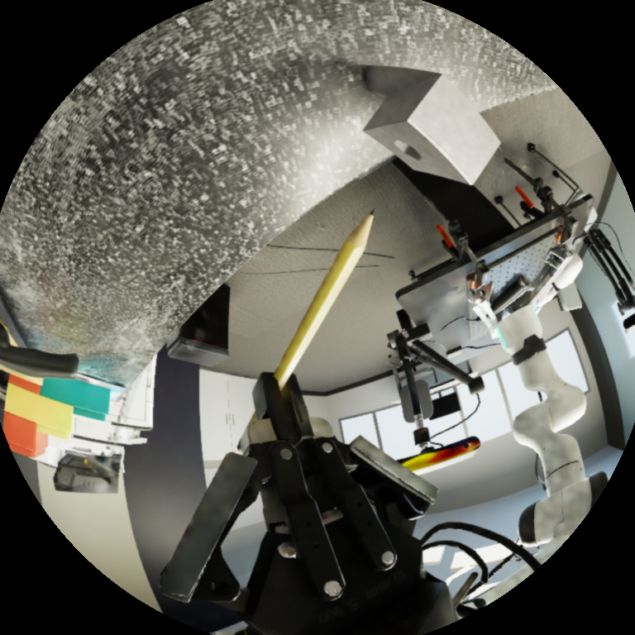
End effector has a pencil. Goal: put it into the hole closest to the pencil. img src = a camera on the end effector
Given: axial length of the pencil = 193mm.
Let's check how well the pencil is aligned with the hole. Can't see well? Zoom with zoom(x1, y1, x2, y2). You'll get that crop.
zoom(300, 100, 500, 300)
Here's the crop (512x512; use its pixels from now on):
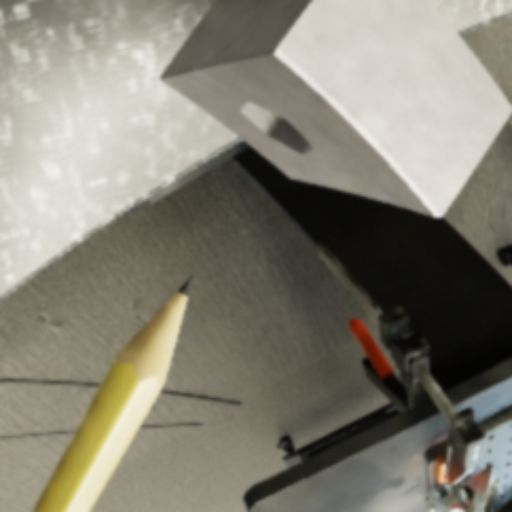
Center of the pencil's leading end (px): (193, 275)
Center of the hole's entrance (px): (276, 128)
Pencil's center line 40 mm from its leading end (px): (61, 509)
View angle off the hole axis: 73°
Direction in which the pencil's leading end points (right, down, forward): [0.43, -0.76, -0.48]
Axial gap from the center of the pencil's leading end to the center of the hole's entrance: 24.4 mm
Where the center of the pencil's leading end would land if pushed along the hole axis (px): (289, 137)
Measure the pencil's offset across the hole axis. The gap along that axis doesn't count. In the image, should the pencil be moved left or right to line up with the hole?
Left
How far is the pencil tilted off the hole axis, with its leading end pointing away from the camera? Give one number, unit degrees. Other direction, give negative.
2
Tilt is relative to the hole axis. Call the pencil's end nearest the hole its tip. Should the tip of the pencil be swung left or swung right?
It should be swung right.
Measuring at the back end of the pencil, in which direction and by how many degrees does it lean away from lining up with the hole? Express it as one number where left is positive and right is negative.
-5°
